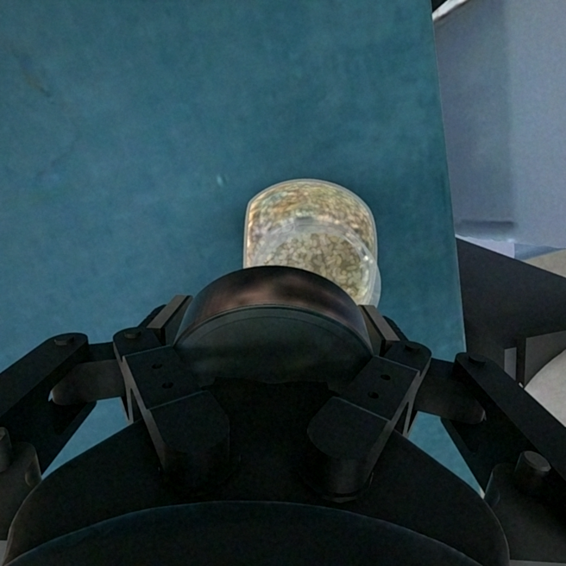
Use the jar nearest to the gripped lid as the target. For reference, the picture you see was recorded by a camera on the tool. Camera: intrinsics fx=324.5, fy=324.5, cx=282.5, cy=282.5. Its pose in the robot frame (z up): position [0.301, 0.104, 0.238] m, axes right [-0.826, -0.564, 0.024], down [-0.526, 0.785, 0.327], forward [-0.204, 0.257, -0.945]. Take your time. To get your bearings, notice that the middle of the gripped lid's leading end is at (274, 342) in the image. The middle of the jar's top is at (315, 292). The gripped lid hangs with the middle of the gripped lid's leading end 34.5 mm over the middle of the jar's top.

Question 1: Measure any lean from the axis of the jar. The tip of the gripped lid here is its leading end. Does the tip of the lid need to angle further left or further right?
Further left

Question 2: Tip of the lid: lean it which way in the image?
Left

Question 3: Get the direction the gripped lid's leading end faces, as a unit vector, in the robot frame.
[0.12, -0.22, -0.97]

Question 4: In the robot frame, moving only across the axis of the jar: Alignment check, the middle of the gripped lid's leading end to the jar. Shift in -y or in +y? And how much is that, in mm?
-y, 15.6 mm

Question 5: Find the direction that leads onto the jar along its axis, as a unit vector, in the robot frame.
[0.00, 0.00, -1.00]

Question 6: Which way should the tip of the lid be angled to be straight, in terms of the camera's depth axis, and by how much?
Away from the camera, 14°

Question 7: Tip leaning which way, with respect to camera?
Toward the camera.

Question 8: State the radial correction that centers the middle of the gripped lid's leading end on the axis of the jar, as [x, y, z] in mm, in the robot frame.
[-12.1, -15.6, 0.0]

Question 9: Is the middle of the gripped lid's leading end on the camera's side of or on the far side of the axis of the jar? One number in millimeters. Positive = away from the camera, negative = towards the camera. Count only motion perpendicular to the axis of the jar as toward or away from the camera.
+3.1

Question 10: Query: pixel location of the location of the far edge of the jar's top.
(322, 349)

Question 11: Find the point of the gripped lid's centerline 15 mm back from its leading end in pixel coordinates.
(272, 374)

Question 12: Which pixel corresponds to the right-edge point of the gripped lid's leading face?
(365, 332)

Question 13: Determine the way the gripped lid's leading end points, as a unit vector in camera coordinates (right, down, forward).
[0.01, -0.55, 0.83]

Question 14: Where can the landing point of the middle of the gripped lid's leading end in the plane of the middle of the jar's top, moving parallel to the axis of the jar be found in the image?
(274, 304)

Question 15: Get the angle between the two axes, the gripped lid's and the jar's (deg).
15°
